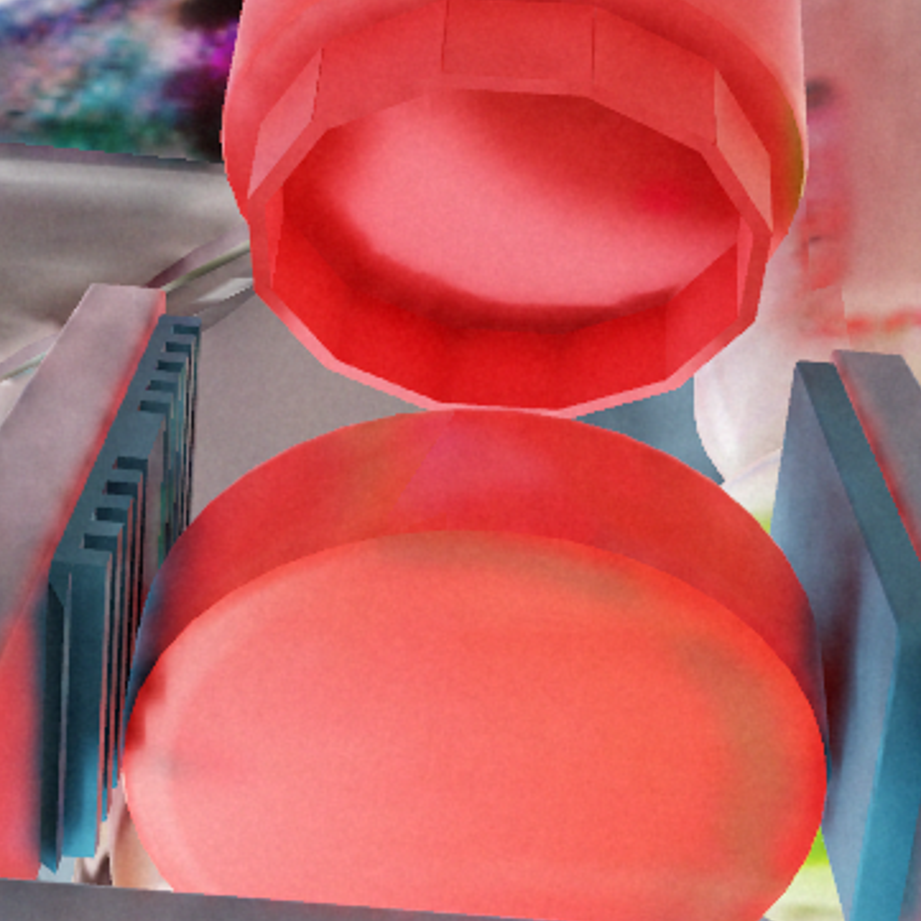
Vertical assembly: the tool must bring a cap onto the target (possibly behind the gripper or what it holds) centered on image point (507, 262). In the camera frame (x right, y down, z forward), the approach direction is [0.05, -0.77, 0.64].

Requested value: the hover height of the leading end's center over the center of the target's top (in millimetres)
33.3 mm
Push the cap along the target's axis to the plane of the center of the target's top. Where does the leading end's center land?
(504, 303)
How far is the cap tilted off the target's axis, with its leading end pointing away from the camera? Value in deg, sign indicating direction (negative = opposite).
15
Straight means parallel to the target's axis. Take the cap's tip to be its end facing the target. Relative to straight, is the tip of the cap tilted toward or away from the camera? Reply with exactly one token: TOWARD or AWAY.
AWAY
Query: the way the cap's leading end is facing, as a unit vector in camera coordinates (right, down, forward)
[0.02, -0.58, 0.82]
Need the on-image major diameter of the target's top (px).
523 px
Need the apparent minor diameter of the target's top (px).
341 px
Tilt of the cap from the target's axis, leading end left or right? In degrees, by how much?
Left, 1°
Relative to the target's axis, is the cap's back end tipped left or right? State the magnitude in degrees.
Right, 1°
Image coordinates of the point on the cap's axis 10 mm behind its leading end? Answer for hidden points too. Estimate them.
(475, 776)
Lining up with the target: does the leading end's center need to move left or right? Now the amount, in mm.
0.0 mm
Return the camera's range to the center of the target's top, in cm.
16.8 cm
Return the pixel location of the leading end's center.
(479, 668)
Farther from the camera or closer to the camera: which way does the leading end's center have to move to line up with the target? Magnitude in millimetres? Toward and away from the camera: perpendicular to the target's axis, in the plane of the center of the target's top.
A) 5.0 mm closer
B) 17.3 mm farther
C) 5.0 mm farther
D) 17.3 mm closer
A
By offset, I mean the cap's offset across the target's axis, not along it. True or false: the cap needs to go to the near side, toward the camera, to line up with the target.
True
